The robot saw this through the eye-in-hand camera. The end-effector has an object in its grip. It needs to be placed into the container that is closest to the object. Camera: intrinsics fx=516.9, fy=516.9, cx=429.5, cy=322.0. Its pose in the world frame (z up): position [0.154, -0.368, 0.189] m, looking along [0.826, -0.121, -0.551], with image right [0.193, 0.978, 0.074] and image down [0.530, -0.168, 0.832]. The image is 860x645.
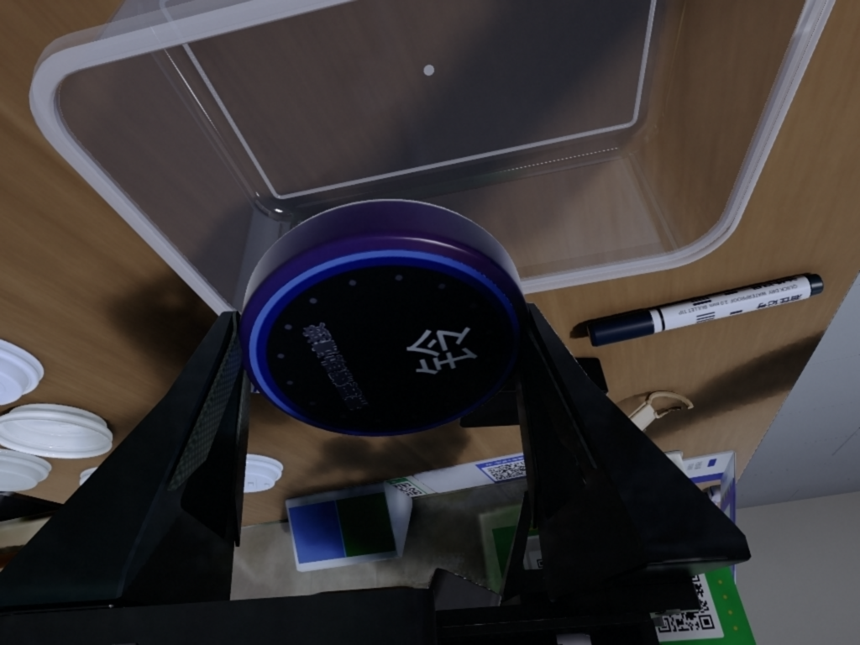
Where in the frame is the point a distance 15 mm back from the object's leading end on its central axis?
[386, 342]
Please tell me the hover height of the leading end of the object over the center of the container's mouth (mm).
28.1
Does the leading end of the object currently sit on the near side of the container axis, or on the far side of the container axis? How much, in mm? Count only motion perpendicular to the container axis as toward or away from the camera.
20.3 mm to the far side
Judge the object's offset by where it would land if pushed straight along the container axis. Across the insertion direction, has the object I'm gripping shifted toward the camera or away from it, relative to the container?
It has shifted away from the camera.
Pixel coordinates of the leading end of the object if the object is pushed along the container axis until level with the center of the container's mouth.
[383, 242]
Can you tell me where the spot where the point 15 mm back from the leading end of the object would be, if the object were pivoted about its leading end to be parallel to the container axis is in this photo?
[387, 351]
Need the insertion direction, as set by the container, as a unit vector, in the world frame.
[0.00, 0.00, -1.00]
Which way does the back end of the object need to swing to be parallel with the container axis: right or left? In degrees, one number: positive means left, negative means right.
+1.3
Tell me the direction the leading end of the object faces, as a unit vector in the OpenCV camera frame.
[-0.09, -0.66, 0.75]
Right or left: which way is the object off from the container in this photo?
It's off to the left.
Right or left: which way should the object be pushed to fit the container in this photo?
It should be pushed to the right.
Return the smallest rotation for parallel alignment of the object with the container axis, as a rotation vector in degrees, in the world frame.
[4, 15, 0]
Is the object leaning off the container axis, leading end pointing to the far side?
Yes
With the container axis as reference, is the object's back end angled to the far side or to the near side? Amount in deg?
15.3° to the near side
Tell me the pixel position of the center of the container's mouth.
[444, 192]
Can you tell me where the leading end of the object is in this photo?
[385, 309]
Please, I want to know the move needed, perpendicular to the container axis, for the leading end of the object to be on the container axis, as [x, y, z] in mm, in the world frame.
[-16.5, 24.1, 0.0]
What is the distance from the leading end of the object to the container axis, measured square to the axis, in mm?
29.2
